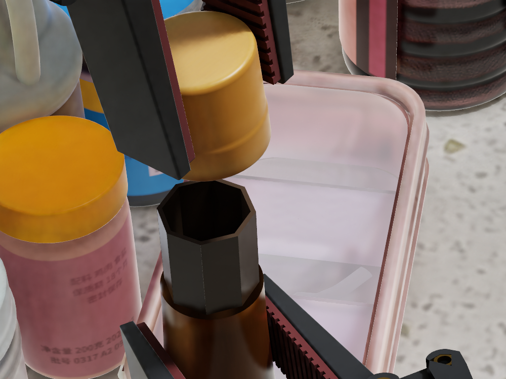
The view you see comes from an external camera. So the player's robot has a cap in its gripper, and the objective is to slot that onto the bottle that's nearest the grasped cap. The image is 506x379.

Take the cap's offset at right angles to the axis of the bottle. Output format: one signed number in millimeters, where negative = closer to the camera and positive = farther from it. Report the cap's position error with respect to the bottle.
-3.9

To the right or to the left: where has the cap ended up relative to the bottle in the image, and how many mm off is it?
To the right, 3.1 mm

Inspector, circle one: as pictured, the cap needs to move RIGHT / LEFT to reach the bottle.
Left

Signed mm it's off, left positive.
-3.1 mm

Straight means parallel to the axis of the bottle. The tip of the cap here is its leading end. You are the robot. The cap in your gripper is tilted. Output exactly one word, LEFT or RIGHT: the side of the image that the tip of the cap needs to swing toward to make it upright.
LEFT

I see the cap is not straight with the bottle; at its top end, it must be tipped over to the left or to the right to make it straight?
It must be tipped to the right.
